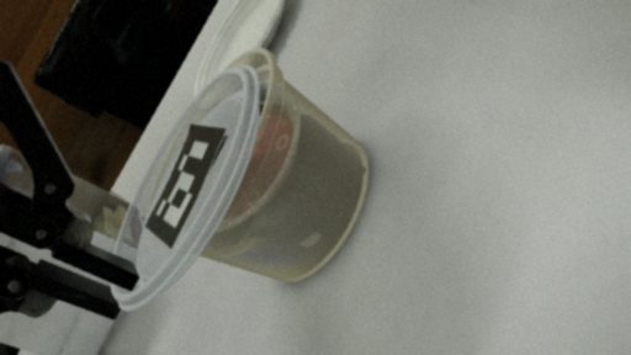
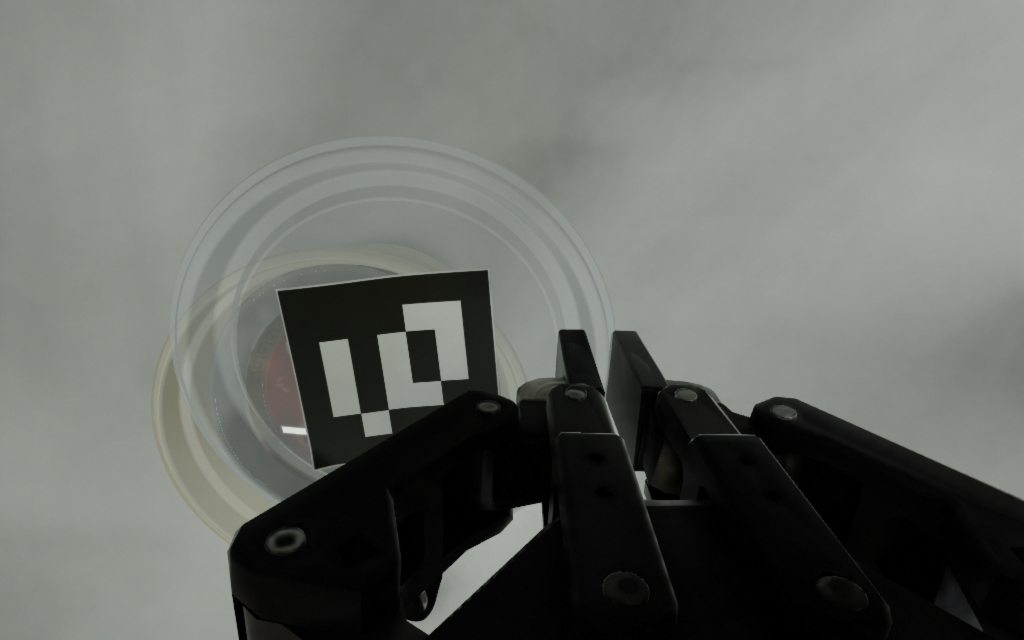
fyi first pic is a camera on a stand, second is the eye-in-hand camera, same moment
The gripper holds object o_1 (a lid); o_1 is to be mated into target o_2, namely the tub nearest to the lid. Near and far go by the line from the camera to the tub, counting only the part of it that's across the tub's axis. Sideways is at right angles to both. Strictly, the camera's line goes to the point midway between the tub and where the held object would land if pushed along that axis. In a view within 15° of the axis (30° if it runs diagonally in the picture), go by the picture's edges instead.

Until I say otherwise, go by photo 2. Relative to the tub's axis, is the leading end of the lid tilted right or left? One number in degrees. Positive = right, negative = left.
-1
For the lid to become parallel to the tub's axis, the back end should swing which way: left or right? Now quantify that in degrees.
left, 1°
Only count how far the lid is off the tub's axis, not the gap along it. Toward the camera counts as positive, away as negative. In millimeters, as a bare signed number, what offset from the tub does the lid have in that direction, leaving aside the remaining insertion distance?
33
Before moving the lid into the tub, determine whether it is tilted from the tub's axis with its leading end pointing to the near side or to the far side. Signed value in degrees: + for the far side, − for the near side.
-1
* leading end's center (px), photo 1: (195, 188)
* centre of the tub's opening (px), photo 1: (203, 147)
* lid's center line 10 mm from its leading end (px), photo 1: (175, 179)
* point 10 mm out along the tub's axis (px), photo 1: (185, 137)
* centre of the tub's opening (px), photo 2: (345, 435)
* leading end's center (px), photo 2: (401, 353)
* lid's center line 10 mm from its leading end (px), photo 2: (396, 368)
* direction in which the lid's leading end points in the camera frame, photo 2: [-0.04, -0.36, 0.93]
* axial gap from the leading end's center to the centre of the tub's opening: 3 mm
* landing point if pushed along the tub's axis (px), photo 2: (402, 350)
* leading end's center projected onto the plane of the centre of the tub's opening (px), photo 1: (199, 191)
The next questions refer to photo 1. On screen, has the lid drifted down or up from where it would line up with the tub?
Down
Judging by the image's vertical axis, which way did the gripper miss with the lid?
Down
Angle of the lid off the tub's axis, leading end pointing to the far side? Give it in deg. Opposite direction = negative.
-1
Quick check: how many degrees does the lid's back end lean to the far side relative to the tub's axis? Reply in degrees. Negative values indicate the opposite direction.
1
